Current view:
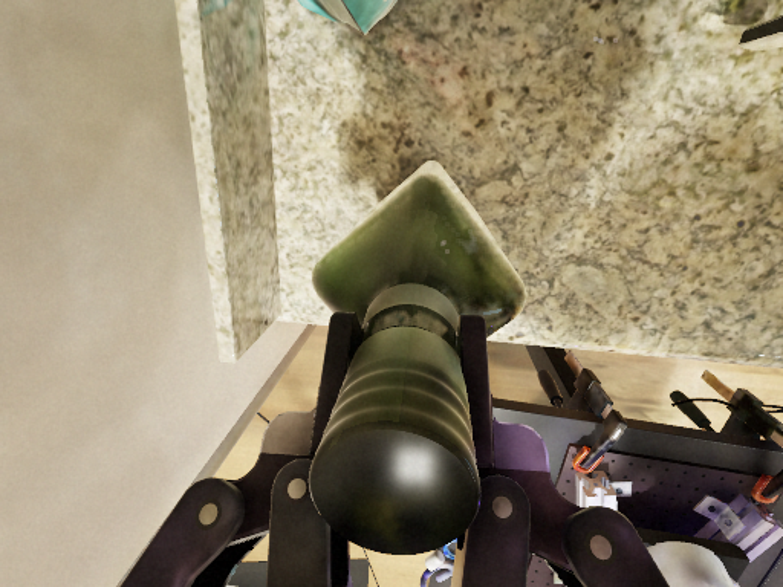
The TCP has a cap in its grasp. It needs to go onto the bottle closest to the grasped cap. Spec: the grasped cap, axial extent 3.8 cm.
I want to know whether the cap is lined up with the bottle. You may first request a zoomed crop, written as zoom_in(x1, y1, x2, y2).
zoom_in(270, 260, 530, 520)
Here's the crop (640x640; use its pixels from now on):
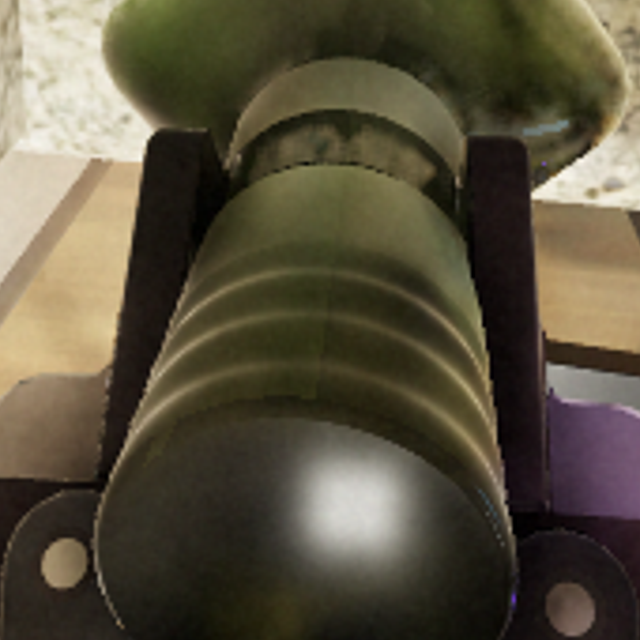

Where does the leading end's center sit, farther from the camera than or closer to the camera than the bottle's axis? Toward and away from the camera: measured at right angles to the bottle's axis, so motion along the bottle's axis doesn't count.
farther

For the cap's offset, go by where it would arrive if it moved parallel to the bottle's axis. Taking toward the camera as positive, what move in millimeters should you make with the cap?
1.8 mm

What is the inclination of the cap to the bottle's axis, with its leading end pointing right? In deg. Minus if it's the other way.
0

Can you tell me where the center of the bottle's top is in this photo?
(333, 274)

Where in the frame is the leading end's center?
(333, 291)

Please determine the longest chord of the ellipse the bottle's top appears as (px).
251 px

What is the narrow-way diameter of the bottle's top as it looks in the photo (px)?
216 px

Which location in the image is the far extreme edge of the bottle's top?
(320, 377)

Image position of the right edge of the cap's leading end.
(474, 311)

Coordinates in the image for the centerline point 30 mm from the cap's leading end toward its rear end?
(309, 499)

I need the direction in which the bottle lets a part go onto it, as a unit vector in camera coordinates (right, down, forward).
[0.11, -0.35, 0.93]

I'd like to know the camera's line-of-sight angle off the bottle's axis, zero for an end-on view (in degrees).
32 deg

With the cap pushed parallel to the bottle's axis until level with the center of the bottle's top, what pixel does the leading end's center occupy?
(334, 288)

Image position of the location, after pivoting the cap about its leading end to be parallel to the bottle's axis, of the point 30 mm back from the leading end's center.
(307, 502)

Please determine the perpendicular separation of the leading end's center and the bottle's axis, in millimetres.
1.8 mm
